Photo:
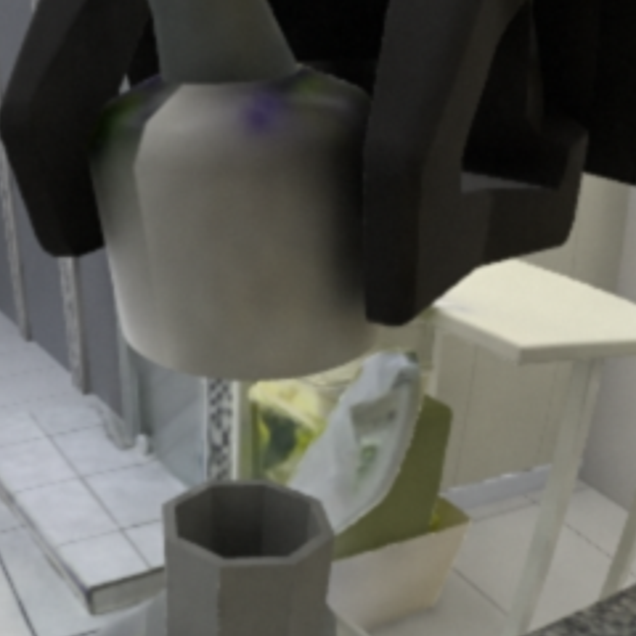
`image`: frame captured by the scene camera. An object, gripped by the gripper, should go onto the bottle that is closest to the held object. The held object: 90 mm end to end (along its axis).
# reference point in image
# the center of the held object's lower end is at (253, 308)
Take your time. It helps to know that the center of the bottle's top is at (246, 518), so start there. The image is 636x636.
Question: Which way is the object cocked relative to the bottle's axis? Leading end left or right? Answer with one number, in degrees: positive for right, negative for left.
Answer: 3
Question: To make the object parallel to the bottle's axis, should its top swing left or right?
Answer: Right
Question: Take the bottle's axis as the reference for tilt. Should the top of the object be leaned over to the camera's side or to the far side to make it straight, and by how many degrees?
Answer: To the far side, 14 degrees.
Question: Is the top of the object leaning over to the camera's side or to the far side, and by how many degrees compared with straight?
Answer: To the camera's side, 14 degrees.
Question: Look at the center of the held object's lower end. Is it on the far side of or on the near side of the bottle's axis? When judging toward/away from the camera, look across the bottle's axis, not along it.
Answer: Near side
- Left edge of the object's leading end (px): (122, 314)
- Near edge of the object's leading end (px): (254, 381)
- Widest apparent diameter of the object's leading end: 266 px
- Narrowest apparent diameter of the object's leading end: 125 px
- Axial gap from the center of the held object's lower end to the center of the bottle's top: 24 mm
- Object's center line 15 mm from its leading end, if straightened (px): (250, 152)
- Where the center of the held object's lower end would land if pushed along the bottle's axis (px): (248, 526)
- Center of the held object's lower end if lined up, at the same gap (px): (251, 304)
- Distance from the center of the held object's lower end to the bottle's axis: 2 mm
